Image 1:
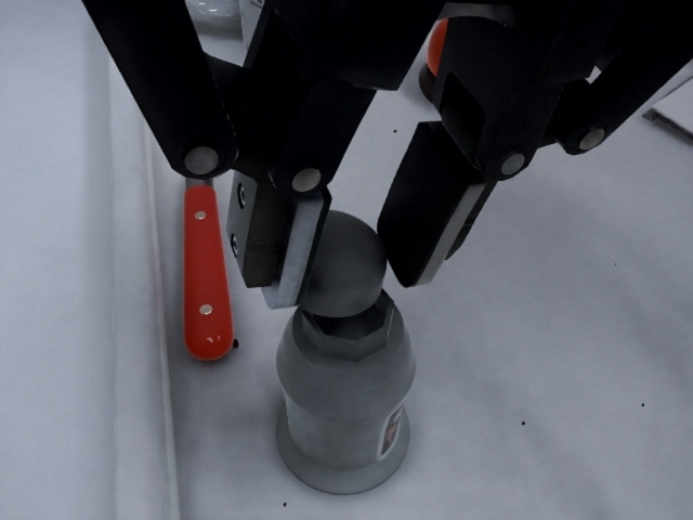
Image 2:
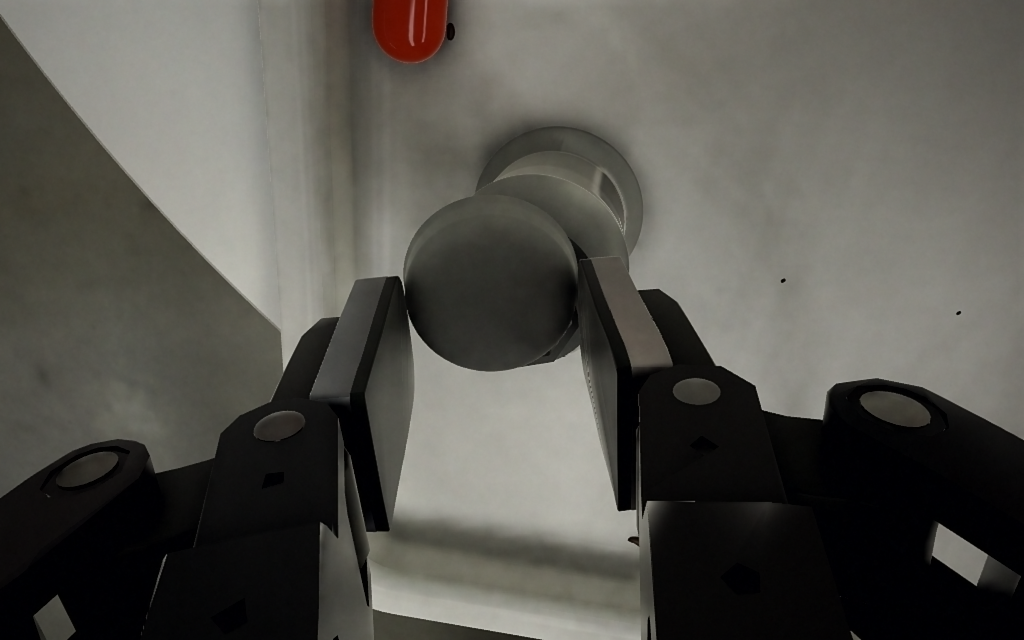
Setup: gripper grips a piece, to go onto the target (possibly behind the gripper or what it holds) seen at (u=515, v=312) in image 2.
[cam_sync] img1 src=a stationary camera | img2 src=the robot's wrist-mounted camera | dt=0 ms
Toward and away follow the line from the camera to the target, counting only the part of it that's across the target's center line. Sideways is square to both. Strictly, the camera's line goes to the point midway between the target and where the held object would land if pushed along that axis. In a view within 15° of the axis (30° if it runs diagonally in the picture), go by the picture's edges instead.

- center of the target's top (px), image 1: [348, 307]
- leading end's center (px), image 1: [327, 270]
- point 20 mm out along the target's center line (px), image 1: [351, 255]
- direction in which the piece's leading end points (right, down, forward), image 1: [-0.24, 0.65, 0.73]
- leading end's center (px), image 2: [490, 278]
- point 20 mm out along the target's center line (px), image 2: [494, 361]
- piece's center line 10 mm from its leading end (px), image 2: [491, 305]
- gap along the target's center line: 6.1 mm
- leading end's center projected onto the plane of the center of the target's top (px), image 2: [497, 266]
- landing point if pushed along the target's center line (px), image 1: [327, 285]

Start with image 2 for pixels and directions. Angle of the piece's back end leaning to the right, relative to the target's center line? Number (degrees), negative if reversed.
12

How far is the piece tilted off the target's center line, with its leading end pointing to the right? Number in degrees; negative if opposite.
-12

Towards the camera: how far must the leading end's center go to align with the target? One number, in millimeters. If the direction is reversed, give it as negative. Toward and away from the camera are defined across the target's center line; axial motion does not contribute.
-6.6

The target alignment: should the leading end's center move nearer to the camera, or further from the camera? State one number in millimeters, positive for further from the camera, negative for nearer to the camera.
6.6

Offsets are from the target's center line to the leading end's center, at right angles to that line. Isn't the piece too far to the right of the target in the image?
No
